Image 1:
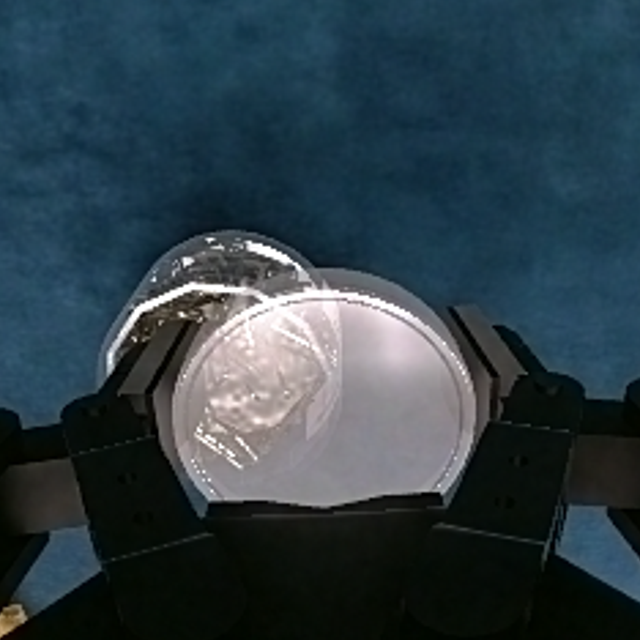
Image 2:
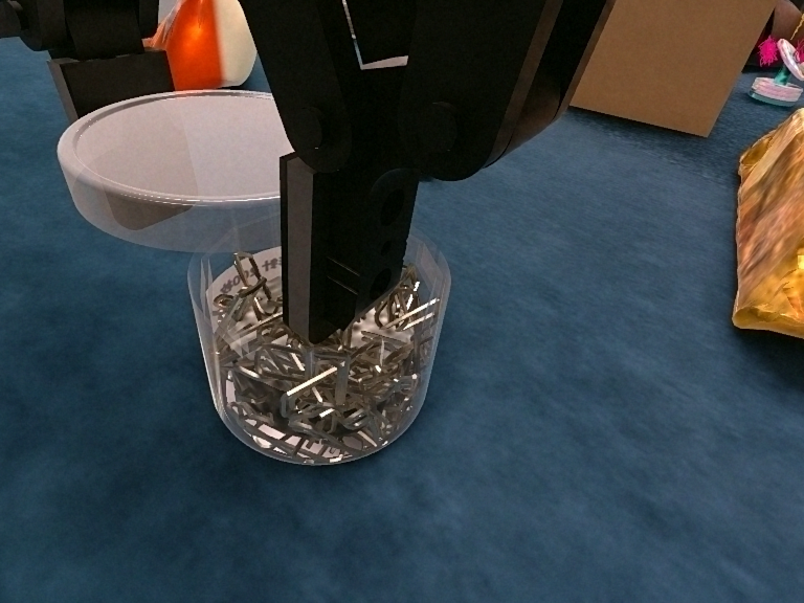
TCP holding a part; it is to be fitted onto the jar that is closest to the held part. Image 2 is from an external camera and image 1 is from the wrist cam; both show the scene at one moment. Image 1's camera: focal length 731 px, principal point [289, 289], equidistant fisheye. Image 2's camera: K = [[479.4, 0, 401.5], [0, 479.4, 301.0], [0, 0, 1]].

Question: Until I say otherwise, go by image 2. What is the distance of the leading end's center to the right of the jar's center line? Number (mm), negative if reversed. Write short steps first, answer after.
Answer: Leading end at [231, 176], jar at [325, 266]
Gap along the axis ≈ 13.5 mm
Pushed straight on, it lands at [238, 231]
Its miss has a component of 84.2 px to the left
Scale that way ≈ 4.68 px/mm
Offset = 84.2 / 4.68 = 18.0 mm
=> -18.0
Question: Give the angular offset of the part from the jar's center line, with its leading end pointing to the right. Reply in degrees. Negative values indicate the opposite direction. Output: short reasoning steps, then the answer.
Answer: Leading end at [231, 176]
10 mm back along its center line: [225, 128]
If it were straight, that would be at [226, 128]
The difference has a component of 0.4 px to the left
At about 5.39 px/mm, that's 0.4 / 5.39 = 0.1 mm
Its tail end leans asin(0.1 / 10) = 1° that way, so its leading end points to the right
=> 1
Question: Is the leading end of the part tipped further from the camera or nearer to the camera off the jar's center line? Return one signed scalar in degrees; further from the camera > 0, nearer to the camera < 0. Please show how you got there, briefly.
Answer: If it were straight, the part would be seen about 64° from end-on
It's seen about 65° from end-on
Its tail end leans 65 - 64 = 1° further from the camera, so its leading end points nearer to the camera
=> -1
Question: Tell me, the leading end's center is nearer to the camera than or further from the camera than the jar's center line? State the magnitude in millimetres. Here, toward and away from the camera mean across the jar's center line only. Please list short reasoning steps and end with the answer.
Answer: Image 2: leading end at [231, 176], jar at [325, 266]
Image 1: leading end at [323, 406], jar at [217, 392]
Let g be the gap along the axis, d the offset away from image 2's camera, and s the offset to the right in image 2
s ≈ -18.0 mm
In image 2 it looks 18.5 mm out along the axis: 0.81 g + 0.59 d + 0.06 s = 18.5
In image 1 it looks 20.7 mm across the axis (right is positive): 0.92 d - 0.39 s = 20.7
Solving: g = 13.3 mm, d = 14.9 mm
=> 14.9 mm further
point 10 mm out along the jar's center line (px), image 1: [211, 415]
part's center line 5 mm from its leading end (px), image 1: [323, 419]
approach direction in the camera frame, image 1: [0.04, -0.35, 0.94]
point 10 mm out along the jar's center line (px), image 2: [325, 226]
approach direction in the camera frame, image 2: [-0.11, 0.76, 0.64]
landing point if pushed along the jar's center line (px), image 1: [323, 375]
